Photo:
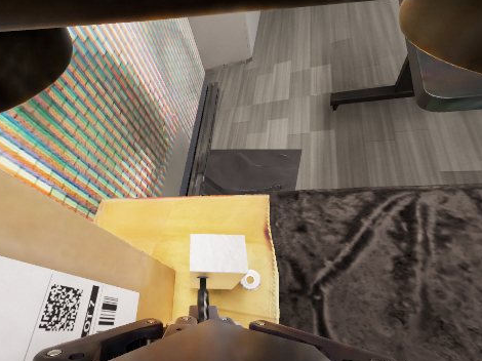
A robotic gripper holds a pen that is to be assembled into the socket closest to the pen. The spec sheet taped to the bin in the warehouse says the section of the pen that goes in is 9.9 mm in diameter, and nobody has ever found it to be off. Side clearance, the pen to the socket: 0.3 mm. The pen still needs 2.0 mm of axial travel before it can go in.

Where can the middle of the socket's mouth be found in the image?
(202,277)
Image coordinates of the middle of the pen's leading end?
(202,279)
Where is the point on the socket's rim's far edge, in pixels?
(202,278)
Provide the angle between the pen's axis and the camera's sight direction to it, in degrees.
52°
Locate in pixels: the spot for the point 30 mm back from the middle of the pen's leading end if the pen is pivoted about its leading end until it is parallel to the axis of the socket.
(203,317)
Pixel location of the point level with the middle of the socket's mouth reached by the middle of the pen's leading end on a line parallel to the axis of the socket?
(202,277)
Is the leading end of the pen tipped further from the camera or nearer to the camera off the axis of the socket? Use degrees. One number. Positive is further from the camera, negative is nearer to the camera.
27
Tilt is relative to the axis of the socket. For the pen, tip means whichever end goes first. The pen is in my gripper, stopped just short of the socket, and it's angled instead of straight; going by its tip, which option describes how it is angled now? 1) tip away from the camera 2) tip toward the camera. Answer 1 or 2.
1
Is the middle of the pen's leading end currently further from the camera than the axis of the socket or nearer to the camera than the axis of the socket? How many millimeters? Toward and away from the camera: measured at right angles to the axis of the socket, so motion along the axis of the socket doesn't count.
Unclear from this view: probably between 11 mm nearer and 7 mm further. A closer look or another angle would help.
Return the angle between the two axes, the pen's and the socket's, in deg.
27°
